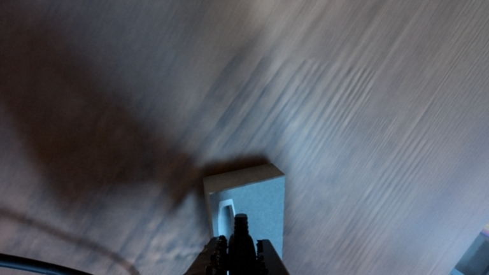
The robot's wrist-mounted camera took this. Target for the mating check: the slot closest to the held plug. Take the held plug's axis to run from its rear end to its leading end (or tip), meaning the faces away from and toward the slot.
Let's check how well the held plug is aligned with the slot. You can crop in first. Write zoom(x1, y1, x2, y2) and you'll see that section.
zoom(160, 115, 320, 275)
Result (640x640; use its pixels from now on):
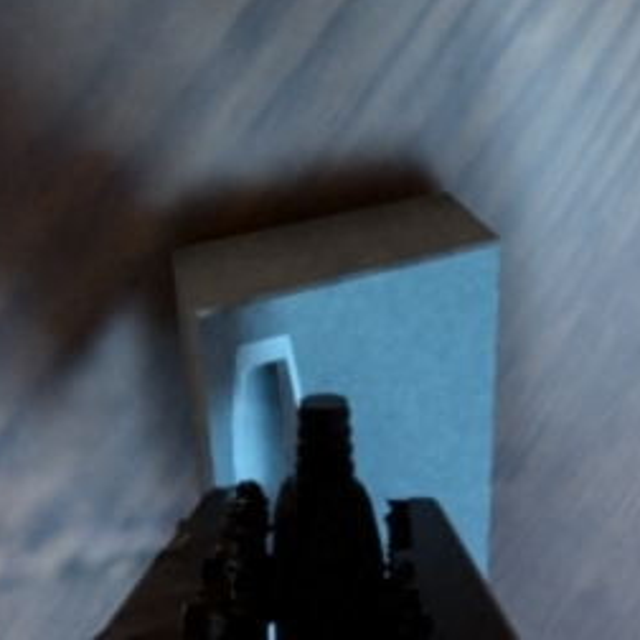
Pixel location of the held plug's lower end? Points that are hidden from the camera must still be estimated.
(303, 578)
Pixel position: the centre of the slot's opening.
(274, 499)
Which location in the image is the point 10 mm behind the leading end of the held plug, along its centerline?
(334, 627)
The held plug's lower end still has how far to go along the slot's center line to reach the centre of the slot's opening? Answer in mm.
18.7 mm
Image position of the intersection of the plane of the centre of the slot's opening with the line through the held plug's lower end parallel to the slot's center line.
(257, 461)
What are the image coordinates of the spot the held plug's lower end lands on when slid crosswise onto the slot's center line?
(322, 619)
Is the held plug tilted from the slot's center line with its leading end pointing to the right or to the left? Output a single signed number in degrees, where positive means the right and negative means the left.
-6
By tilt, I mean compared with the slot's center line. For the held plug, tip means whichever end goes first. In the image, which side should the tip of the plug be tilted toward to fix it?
Right
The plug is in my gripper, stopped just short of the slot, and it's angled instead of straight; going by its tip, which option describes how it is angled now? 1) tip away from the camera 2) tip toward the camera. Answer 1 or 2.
1
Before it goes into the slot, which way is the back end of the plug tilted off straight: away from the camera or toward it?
The back end is tilted 20° toward the camera.
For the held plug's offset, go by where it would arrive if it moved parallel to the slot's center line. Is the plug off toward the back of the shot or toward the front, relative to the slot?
Toward the front
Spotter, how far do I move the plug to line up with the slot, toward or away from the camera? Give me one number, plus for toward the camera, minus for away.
-7.4 mm
